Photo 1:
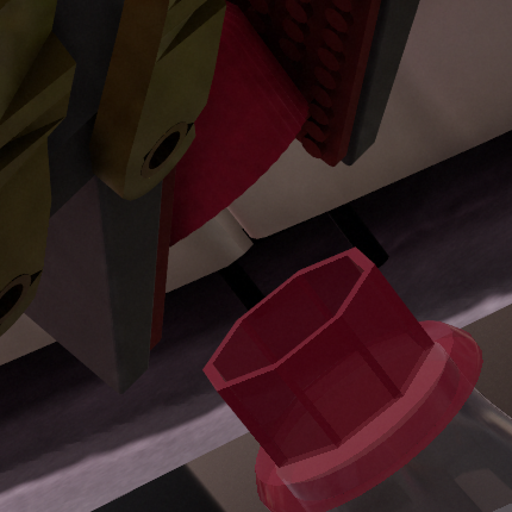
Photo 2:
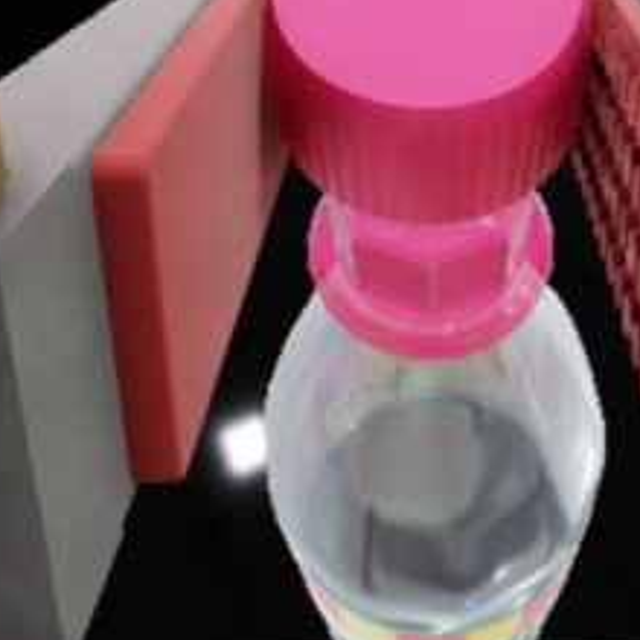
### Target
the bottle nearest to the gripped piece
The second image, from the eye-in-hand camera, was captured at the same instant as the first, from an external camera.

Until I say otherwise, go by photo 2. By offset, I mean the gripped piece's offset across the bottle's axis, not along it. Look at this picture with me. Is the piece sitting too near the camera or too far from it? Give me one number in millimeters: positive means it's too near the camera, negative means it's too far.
+3.6 mm

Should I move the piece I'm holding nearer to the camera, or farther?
I should move it farther.

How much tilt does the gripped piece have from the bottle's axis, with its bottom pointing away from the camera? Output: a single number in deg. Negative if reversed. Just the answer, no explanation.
+0.4

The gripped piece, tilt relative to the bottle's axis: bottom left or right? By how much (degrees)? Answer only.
Left, 0.5°
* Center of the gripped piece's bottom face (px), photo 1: (198, 184)
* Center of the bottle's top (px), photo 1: (287, 318)
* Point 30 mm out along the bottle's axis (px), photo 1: (129, 117)
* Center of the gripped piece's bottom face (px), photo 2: (428, 94)
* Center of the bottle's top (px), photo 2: (430, 173)
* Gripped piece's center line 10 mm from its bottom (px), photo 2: (428, 28)
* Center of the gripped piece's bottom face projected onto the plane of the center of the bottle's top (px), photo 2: (430, 199)
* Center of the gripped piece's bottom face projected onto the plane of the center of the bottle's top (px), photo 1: (302, 317)

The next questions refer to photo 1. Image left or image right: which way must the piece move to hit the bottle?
Image left

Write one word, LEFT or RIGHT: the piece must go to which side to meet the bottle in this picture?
LEFT

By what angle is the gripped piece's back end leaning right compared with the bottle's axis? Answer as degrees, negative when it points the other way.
+0.6

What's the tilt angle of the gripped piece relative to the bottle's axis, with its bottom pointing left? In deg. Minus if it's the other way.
+0.6
